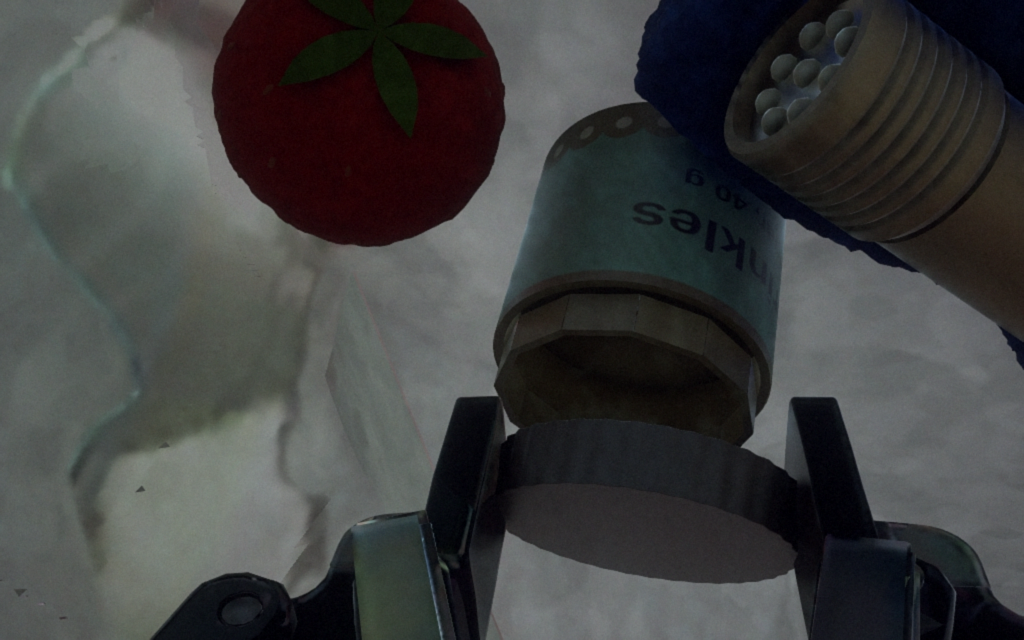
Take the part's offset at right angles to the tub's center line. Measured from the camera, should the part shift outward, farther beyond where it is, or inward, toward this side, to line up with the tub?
Inward
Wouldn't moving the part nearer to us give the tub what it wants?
Yes
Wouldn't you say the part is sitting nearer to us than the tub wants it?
No
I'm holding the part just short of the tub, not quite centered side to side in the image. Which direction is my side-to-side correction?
Leftward.
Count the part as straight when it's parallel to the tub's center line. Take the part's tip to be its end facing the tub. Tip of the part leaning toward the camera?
Yes
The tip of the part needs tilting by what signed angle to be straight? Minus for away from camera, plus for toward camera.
-10.3°
